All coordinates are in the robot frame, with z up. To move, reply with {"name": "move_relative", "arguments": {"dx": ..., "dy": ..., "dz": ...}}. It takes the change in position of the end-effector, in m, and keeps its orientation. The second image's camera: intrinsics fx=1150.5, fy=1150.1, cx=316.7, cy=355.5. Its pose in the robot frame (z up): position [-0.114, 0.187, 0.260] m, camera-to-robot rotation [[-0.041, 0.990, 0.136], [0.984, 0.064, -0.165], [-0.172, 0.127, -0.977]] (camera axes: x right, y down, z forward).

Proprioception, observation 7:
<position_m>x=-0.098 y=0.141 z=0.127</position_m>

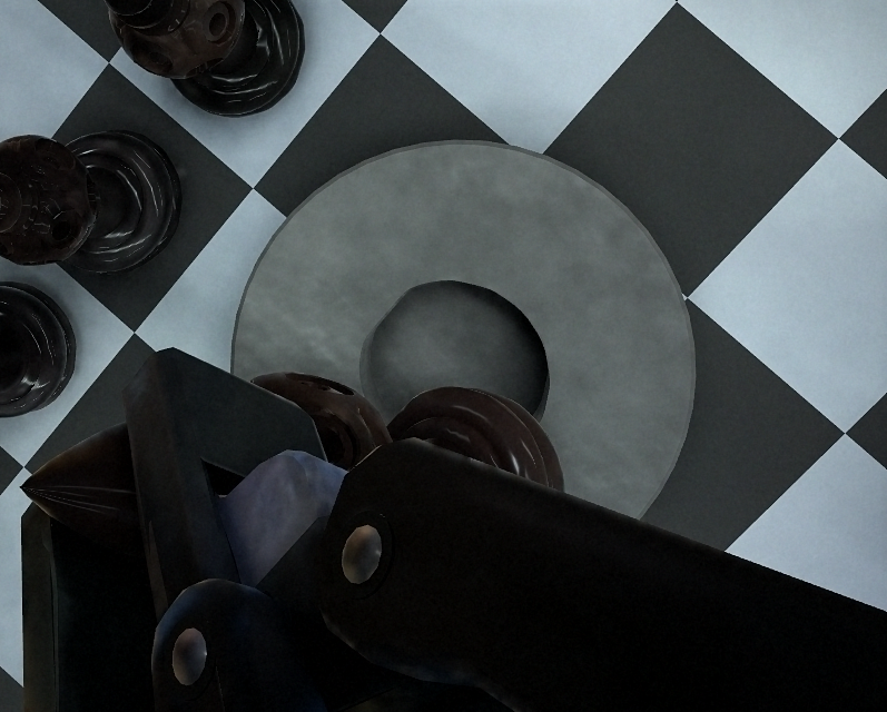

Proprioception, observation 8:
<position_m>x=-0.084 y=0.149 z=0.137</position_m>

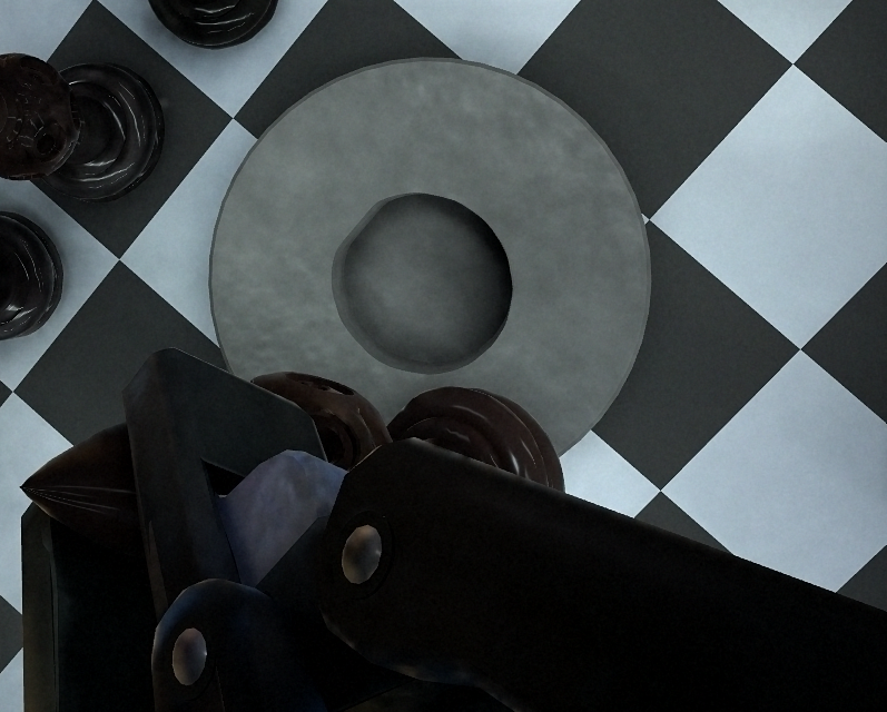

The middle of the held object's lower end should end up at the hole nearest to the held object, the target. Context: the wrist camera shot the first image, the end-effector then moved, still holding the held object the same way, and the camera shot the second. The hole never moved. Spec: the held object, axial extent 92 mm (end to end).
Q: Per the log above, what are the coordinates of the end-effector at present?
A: x=-0.084 y=0.149 z=0.137
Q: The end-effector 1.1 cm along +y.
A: {"name": "move_relative", "arguments": {"dx": 0.000, "dy": 0.011, "dz": 0.000}}
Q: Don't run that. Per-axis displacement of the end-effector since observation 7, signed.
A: x=0.014 y=0.008 z=0.010
